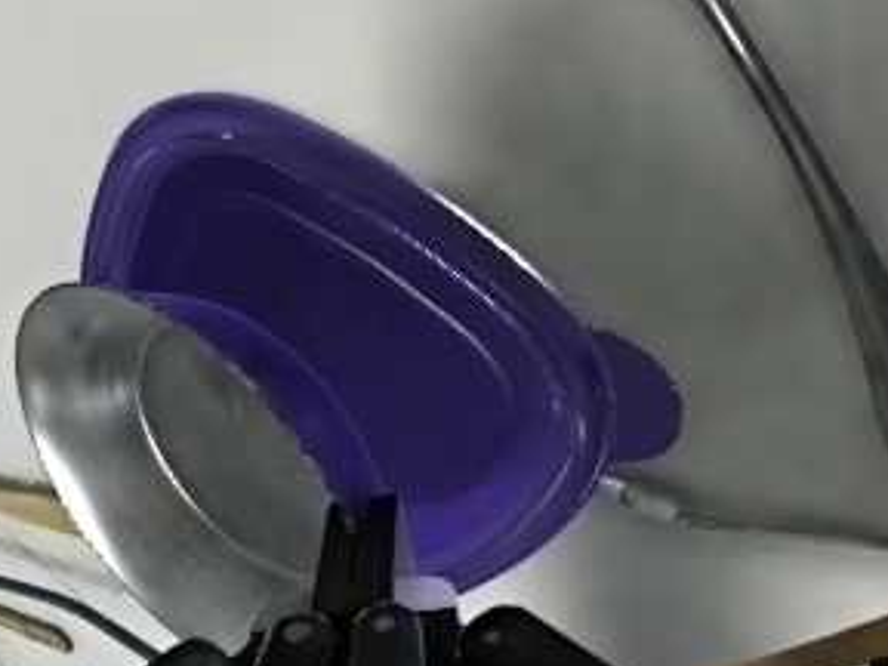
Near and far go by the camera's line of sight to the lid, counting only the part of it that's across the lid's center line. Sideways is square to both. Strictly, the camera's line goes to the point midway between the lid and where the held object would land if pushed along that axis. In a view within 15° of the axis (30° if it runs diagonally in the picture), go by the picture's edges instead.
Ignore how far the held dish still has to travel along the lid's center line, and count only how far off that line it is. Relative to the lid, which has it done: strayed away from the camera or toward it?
toward
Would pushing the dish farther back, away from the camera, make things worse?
No
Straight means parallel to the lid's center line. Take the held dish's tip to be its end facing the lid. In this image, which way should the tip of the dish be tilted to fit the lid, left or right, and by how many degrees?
Left, 11 degrees
